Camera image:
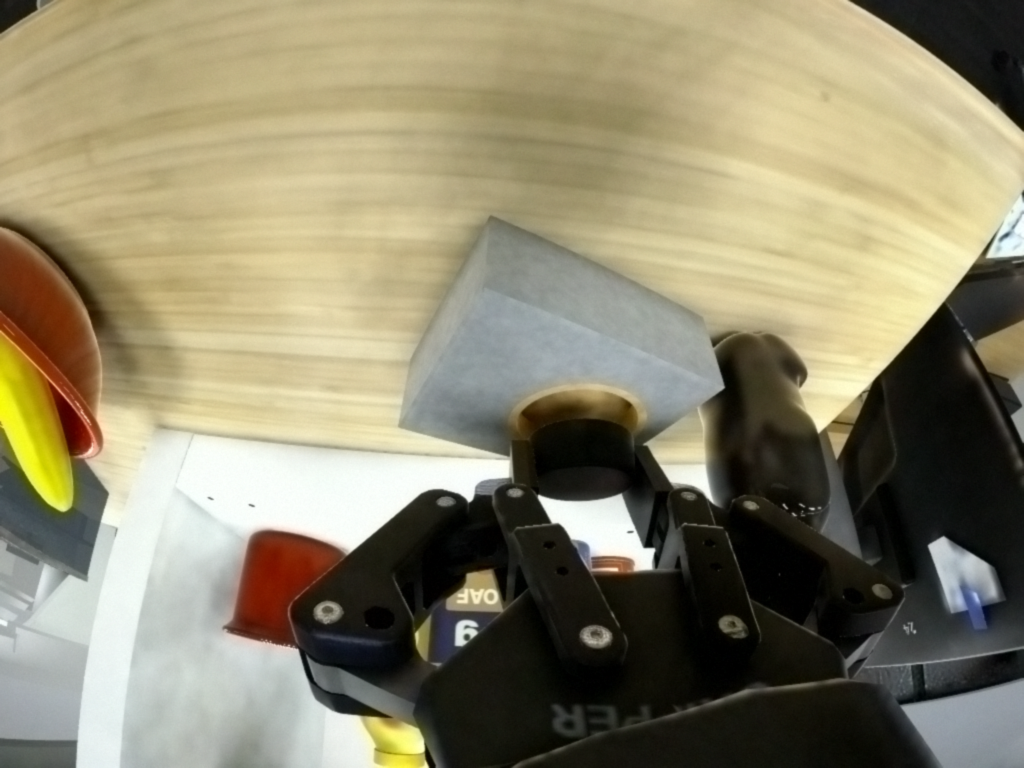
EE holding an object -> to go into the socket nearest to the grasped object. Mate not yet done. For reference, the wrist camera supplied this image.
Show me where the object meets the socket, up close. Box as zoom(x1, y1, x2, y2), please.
zoom(460, 340, 660, 540)
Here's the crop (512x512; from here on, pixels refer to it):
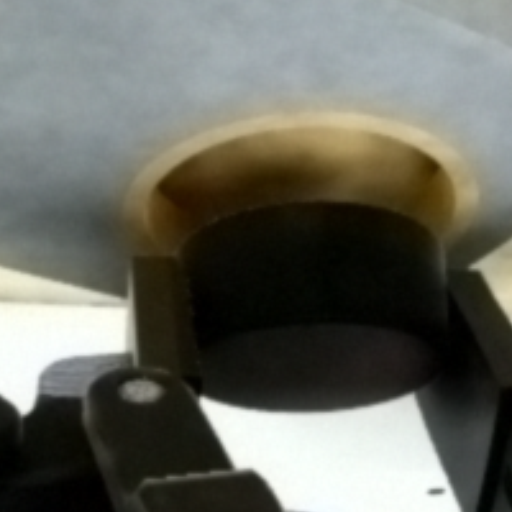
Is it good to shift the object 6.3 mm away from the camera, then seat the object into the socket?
No. That move goes the wrong way. Swing the object's rear end 3° towards the camera, pivoting on its leading end. Move the object 6.3 mm towards the camera. Then slide it straight in.
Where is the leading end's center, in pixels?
(308, 263)
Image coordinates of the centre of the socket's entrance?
(301, 217)
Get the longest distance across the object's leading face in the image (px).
270
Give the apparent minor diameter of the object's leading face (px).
116
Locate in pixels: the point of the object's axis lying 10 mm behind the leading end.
(310, 328)
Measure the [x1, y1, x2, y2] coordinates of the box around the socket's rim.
[144, 126, 456, 289]
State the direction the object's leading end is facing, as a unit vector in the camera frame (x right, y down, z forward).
[0.03, -0.84, 0.54]
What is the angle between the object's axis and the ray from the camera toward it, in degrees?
65
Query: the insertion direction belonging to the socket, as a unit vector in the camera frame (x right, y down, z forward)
[0.02, -0.81, 0.59]
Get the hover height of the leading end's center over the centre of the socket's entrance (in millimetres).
4.1
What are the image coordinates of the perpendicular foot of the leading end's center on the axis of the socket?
(302, 242)
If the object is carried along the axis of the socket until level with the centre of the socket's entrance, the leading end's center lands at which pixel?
(306, 238)
